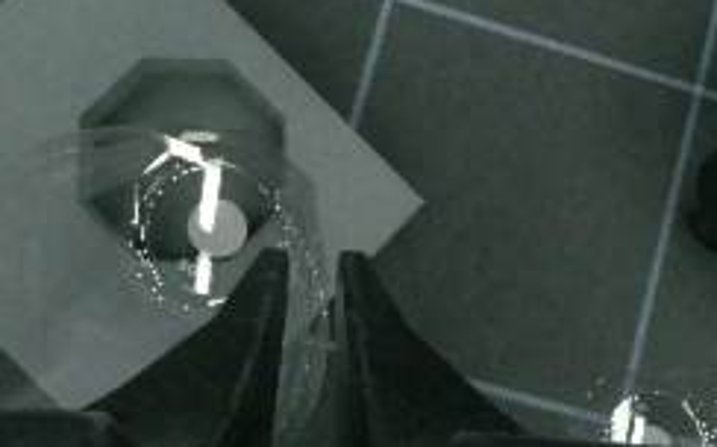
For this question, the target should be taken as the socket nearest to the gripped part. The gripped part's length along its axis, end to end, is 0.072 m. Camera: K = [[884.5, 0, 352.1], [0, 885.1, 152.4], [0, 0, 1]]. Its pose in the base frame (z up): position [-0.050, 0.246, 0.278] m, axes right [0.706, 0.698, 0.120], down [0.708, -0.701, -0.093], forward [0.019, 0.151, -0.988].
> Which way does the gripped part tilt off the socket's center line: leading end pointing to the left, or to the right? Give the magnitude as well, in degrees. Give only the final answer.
Right, 10.9°
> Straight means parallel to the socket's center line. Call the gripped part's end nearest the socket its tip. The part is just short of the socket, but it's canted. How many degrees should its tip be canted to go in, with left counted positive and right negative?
+10.9°
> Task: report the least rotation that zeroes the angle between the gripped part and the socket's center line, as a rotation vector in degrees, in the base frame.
[-18, -2, 0]
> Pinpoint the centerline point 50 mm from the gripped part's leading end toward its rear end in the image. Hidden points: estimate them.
(164, 286)
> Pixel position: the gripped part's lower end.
(224, 221)
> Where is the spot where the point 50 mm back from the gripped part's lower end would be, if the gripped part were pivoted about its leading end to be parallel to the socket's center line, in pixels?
(217, 217)
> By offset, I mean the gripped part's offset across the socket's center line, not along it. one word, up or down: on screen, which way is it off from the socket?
down
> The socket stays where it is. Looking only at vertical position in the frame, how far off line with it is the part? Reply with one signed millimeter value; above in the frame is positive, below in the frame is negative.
-16 mm
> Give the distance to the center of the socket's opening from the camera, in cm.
22.5 cm
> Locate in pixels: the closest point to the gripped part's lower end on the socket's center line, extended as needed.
(180, 155)
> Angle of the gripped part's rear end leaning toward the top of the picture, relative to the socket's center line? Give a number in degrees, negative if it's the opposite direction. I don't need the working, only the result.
-14.5
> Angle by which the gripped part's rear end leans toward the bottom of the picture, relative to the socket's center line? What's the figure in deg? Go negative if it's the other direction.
14.5
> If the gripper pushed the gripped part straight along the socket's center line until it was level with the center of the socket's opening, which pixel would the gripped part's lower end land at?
(225, 222)
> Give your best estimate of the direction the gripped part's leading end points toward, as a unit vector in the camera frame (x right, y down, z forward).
[0.07, -0.16, 0.98]
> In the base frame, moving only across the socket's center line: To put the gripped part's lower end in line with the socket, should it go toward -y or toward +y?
+y
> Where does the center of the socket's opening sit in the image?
(183, 159)
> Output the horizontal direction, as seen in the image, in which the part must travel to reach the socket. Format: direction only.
left
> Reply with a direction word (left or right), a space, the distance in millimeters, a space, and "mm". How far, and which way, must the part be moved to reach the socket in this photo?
left 10 mm
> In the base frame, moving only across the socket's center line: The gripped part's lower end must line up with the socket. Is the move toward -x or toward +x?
-x
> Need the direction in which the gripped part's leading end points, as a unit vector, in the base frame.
[-0.04, 0.31, -0.95]
